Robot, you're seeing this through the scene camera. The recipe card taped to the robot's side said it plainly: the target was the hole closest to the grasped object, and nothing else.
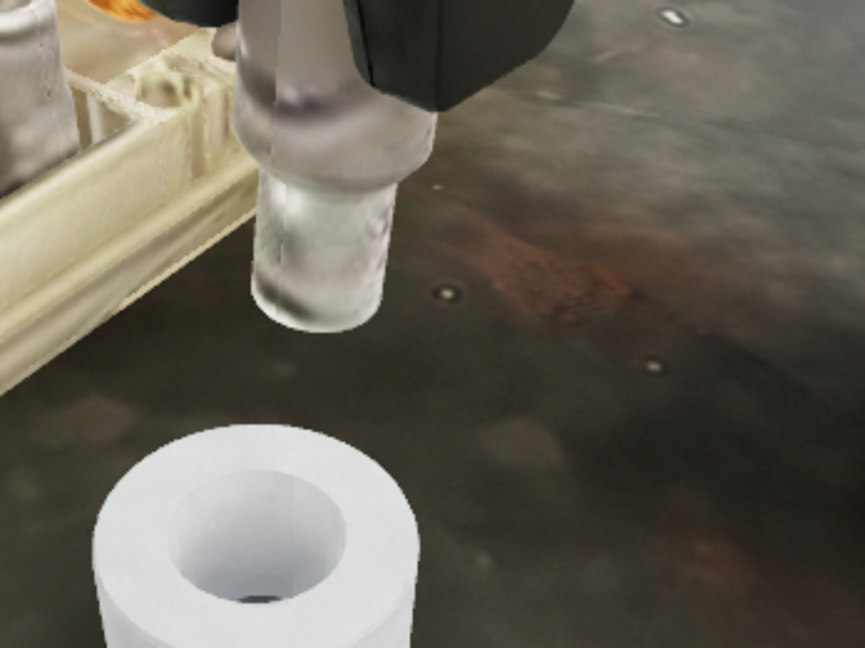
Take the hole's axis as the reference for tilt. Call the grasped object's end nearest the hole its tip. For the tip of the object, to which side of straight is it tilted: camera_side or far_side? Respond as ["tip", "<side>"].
["tip", "camera_side"]
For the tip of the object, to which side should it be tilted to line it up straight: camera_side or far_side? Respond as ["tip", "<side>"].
["tip", "far_side"]
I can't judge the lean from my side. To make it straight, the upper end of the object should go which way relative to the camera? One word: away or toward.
toward
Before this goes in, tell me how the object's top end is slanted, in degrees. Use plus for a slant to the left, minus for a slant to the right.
-5°
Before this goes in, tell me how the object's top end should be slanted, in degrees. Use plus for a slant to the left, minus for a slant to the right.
+5°
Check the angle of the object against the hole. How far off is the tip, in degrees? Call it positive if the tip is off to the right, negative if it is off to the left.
-5°
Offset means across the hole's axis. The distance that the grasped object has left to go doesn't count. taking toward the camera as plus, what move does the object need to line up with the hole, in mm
+4 mm
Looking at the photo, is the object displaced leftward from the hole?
No
